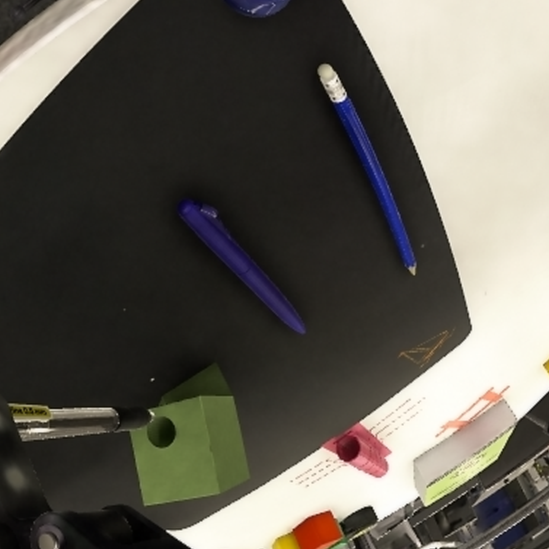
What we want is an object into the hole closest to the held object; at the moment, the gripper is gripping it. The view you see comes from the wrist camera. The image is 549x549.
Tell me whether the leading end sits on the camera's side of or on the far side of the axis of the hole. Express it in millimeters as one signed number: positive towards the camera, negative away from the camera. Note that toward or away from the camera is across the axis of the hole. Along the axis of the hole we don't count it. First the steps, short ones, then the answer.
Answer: Leading end at [151, 416], hole at [161, 432]
Gap along the axis ≈ 13.6 mm
Pushed straight in, it lands at [164, 415]
Its miss has a component of 4.1 px towards the camera
Scale that way ≈ 1.84 px/mm
Offset = 4.1 / 1.84 = 2.2 mm
=> 2.2

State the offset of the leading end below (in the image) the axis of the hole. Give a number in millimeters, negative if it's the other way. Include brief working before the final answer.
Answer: Leading end at [151, 416], hole at [161, 432]
Gap along the axis ≈ 13.6 mm
Pushed straight in, it lands at [164, 415]
Its miss has a component of 16.1 px up in the image
Scale that way ≈ 2.04 px/mm
Offset = 16.1 / 2.04 = 7.9 mm
=> -7.9

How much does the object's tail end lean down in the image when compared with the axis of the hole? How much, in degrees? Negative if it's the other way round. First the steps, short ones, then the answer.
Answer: Leading end at [151, 416]
50 mm back along its center line: [95, 420]
If it were straight, that would be at [94, 419]
The difference has a component of 1.0 px down in the image
At about 2.59 px/mm, that's 1.0 / 2.59 = 0.4 mm
Its tail end leans asin(0.4 / 50) = 0° that way
=> 0
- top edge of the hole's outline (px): [159, 416]
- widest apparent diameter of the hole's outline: 32 px
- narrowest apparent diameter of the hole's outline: 28 px
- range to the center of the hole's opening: 25.9 cm
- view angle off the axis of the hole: 25 degrees
